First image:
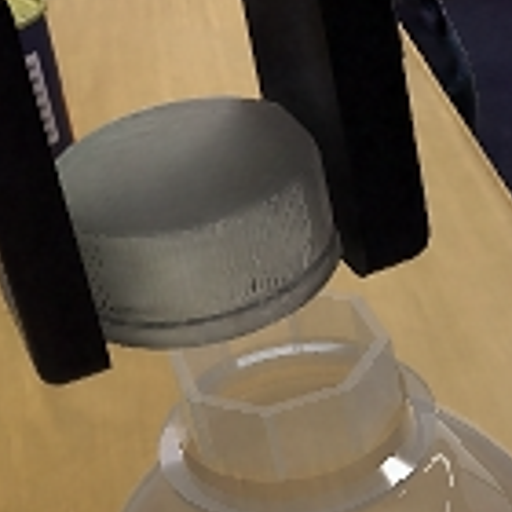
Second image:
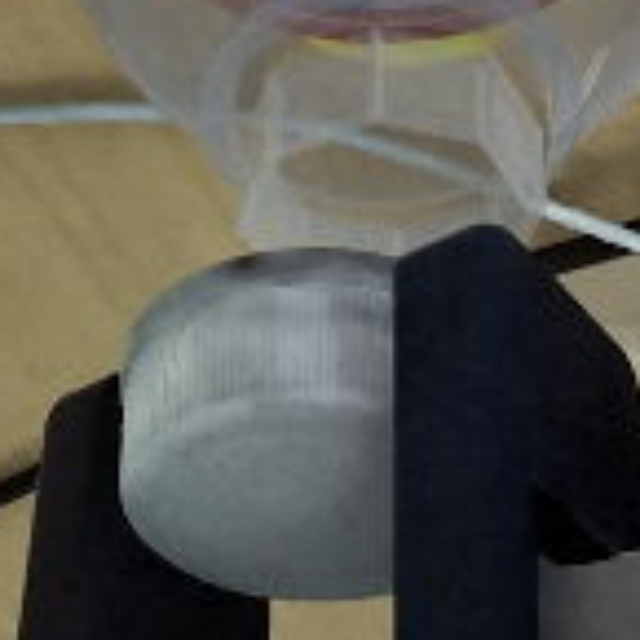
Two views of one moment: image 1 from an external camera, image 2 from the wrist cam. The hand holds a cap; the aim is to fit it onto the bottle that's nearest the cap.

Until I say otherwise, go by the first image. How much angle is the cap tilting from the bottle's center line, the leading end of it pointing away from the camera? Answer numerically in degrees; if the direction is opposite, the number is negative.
1.1
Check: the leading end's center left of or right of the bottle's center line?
Left
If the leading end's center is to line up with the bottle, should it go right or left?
Right
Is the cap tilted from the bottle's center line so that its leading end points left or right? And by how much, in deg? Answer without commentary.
0.3° left
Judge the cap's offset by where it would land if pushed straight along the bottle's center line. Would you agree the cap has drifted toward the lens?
Yes
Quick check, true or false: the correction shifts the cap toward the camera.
False
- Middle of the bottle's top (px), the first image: [276, 345]
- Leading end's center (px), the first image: [199, 264]
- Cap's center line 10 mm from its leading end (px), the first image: [179, 180]
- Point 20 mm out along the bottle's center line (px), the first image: [241, 182]
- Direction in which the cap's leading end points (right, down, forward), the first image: [0.24, 0.83, 0.50]
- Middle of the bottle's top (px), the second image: [388, 220]
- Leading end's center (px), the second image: [316, 372]
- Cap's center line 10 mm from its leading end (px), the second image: [314, 485]
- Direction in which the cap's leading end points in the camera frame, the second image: [0.07, -0.82, 0.56]
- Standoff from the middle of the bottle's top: 12 mm
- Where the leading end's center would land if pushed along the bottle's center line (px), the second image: [320, 246]
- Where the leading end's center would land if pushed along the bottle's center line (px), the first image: [222, 363]
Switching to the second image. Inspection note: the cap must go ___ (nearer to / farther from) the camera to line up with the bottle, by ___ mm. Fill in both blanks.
Nearer to, 3 mm
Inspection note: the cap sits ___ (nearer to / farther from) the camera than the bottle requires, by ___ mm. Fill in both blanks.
Farther from, 3 mm
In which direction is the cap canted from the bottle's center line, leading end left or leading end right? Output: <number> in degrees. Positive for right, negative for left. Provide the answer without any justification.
-0.7
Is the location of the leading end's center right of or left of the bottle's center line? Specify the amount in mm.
5 mm left
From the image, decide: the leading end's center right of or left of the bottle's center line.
Left
